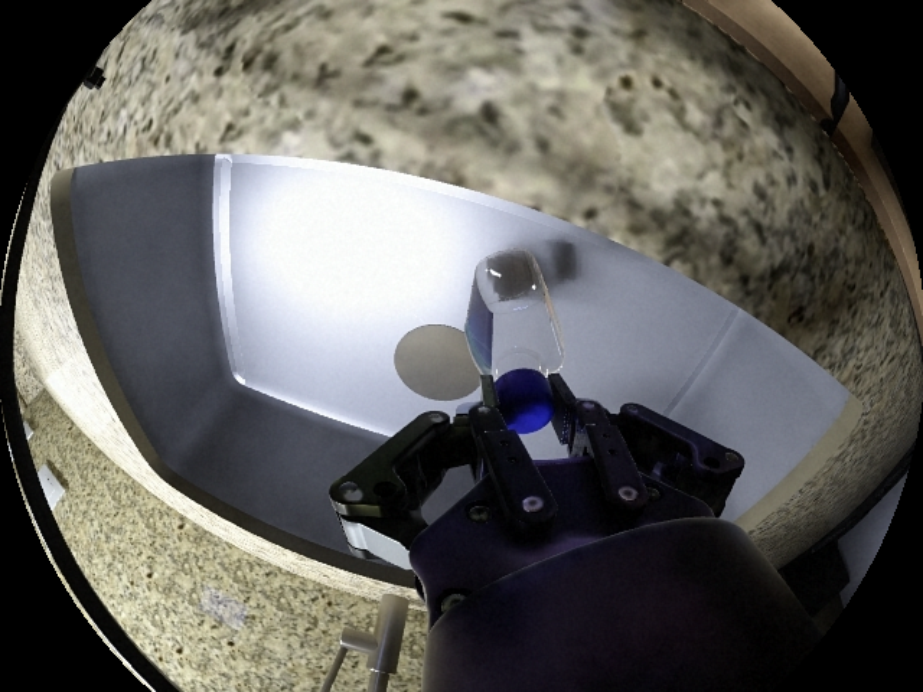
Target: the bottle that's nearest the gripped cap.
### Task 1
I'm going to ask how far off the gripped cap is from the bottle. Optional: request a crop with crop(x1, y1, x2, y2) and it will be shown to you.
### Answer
crop(430, 320, 580, 470)
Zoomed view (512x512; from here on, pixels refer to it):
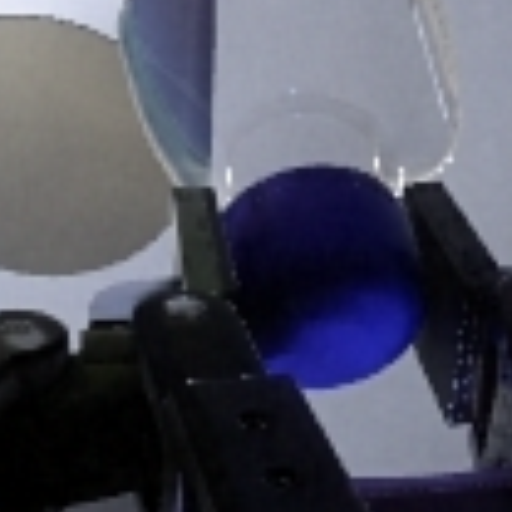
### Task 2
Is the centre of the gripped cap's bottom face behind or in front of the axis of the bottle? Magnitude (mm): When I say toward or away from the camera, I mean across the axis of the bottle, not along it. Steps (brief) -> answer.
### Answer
Leading end at (309, 240), bottle at (304, 190)
Gap along the axis ≈ 14.6 mm
Pushed straight on, it lands at (304, 182)
Its miss has a component of 8.0 px toward the viewer
Scale that way ≈ 4.85 px/mm
Offset = 8.0 / 4.85 = 1.6 mm
So: 1.6 mm in front
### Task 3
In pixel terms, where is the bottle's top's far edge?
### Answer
(309, 259)
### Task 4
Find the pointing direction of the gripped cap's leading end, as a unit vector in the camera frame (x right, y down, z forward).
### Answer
[0.00, -0.59, 0.81]
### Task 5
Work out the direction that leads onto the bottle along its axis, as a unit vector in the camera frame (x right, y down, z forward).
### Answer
[0.10, -0.54, 0.84]
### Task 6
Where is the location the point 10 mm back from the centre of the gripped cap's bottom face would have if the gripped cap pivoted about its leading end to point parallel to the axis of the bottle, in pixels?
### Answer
(312, 284)
